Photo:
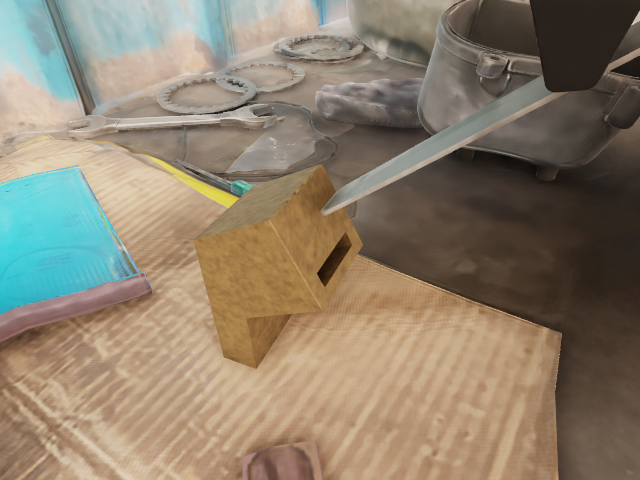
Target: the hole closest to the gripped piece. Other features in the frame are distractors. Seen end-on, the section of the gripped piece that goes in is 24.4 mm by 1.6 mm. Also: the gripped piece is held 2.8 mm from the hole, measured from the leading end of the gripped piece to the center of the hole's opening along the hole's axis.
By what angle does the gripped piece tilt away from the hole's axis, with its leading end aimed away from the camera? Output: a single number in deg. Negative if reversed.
+5

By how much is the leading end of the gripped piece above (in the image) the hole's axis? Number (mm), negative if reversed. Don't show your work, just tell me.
+22.6

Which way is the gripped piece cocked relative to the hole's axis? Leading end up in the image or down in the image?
down

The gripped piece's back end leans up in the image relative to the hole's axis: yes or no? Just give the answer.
yes

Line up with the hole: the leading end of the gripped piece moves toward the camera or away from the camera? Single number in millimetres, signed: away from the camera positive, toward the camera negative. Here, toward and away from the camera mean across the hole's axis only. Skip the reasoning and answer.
+0.3

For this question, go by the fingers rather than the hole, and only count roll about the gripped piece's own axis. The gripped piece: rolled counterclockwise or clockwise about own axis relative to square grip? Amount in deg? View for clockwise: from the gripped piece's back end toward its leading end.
clockwise, 1 degree
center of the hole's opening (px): [335, 258]
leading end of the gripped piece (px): [328, 203]
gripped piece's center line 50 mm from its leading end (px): [433, 147]
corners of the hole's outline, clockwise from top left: [345, 231], [352, 244], [324, 287], [316, 273]
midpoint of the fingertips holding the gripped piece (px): [574, 75]
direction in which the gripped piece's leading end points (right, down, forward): [-0.69, 0.33, 0.64]
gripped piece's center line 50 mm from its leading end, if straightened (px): [446, 172]
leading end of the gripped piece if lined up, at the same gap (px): [341, 257]
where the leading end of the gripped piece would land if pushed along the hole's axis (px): [323, 204]
